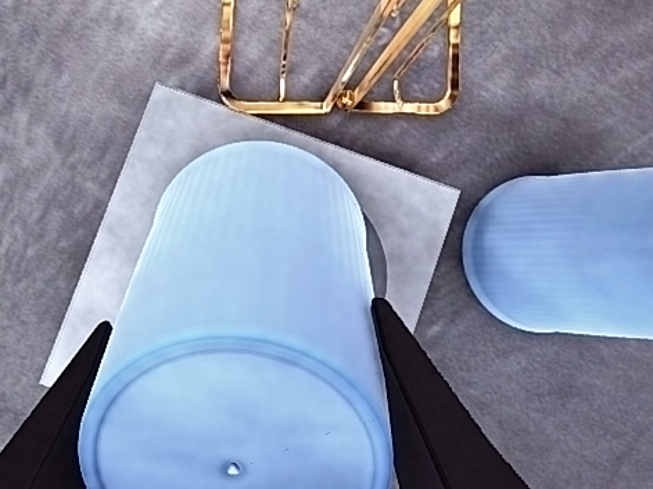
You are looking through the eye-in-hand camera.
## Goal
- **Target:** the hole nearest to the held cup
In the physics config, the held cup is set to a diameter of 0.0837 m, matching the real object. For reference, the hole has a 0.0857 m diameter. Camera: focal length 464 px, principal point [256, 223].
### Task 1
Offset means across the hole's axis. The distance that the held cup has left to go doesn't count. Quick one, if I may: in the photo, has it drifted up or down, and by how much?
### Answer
Up, 12.1 mm

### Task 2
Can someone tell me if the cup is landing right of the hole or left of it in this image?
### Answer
It's landing left of it.

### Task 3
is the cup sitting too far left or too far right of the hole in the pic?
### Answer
too far left

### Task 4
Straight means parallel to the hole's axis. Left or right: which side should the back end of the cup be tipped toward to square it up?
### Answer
Right

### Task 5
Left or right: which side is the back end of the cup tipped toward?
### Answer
Left

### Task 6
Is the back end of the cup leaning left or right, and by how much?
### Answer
Left, 3°

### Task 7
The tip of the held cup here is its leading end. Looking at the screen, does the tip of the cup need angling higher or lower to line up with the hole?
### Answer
Lower

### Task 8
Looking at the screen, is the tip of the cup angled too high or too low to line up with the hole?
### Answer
Too high
